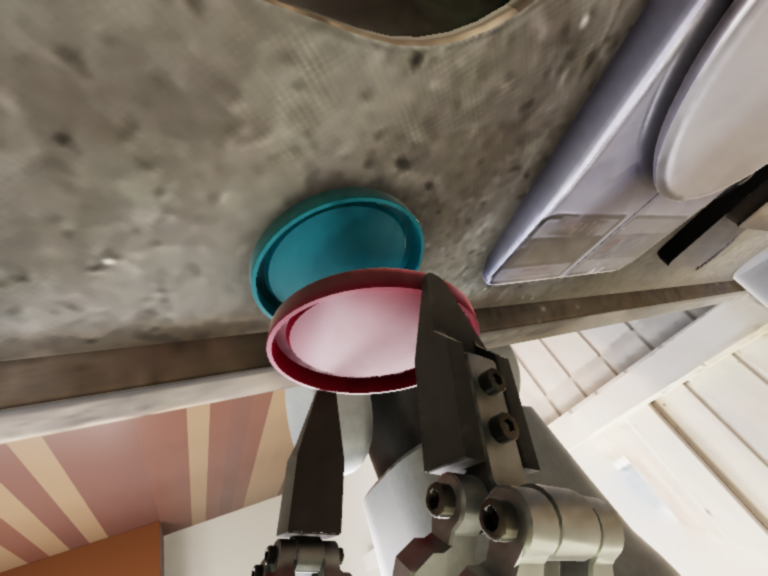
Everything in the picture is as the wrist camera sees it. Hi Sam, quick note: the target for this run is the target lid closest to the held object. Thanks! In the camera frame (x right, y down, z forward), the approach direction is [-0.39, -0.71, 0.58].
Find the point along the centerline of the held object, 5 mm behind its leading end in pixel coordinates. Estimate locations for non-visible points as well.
(374, 344)
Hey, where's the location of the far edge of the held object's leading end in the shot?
(391, 374)
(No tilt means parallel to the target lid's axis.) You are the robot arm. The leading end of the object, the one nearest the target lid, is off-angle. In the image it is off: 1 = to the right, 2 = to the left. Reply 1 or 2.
1
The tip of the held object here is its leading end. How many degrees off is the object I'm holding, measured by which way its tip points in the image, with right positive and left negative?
17°
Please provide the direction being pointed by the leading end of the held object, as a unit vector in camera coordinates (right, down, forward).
[-0.09, -0.78, 0.62]
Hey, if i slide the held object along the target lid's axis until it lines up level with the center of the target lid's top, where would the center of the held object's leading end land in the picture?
(346, 275)
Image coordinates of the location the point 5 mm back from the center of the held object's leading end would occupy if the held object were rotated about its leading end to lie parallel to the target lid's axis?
(378, 343)
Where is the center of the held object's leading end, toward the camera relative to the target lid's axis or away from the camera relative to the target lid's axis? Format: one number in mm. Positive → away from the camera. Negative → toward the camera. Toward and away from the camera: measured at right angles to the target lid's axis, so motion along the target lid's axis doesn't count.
1.6
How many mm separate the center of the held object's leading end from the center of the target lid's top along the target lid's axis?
33.5 mm
